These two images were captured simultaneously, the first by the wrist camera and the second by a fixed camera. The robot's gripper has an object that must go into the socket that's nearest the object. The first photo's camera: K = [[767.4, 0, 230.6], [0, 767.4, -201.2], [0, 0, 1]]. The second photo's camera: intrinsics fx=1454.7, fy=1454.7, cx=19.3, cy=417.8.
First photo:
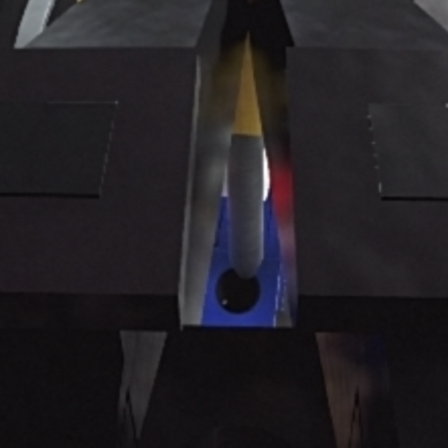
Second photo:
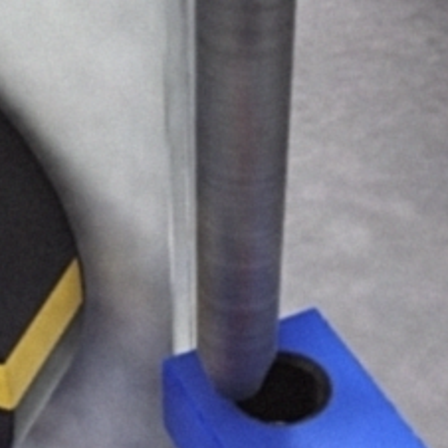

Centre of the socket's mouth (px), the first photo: (237, 290)
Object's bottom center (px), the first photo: (245, 269)
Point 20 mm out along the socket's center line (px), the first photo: (236, 231)
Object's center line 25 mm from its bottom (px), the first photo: (245, 194)
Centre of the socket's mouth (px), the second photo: (279, 387)
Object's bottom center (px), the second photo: (235, 385)
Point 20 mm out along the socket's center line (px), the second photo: (291, 218)
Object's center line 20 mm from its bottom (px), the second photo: (239, 214)
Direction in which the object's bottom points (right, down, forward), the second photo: [0.09, 0.66, 0.75]
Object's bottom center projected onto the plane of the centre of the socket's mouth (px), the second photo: (235, 393)
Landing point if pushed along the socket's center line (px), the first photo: (245, 272)

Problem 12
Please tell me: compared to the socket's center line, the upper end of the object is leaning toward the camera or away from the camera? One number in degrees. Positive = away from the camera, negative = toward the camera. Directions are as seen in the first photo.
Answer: 0

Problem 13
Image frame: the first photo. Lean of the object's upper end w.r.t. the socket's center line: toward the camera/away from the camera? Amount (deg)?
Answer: 0 degrees

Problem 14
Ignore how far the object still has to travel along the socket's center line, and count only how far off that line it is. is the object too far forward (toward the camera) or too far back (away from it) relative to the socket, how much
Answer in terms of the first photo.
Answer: too far back, 4 mm

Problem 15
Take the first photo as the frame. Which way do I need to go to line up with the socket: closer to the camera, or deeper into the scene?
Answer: Closer to the camera.

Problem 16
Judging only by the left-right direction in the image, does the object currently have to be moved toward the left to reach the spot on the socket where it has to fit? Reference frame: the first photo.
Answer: Yes

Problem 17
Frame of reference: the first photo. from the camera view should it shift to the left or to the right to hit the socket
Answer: to the left
